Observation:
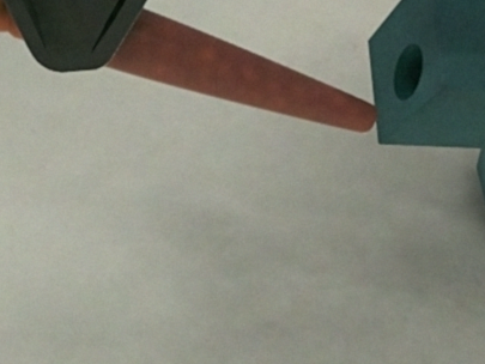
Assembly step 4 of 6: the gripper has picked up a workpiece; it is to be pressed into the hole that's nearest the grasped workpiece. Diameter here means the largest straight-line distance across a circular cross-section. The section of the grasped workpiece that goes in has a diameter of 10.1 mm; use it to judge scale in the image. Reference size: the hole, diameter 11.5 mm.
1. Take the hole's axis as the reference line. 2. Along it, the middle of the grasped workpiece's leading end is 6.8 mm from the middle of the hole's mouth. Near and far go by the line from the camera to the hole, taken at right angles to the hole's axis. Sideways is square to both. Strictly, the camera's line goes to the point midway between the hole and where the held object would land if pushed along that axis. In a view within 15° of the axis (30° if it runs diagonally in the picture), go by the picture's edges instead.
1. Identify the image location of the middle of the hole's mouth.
(407, 72)
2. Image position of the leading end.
(372, 120)
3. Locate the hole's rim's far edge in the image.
(394, 72)
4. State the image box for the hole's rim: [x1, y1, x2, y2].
[393, 43, 423, 100]
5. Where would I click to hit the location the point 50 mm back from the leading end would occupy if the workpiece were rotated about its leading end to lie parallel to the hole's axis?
(150, 109)
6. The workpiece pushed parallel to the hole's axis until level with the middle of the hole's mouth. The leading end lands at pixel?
(399, 122)
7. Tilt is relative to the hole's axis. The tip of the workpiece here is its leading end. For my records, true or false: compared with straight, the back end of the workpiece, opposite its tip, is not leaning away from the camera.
True
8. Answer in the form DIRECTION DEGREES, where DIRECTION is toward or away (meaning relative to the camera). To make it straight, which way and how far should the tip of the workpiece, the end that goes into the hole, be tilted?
toward 3
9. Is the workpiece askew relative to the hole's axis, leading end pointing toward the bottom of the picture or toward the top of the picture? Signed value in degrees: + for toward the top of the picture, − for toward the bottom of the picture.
-13
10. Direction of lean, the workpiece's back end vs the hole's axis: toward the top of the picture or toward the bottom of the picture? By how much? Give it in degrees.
Up, 13°
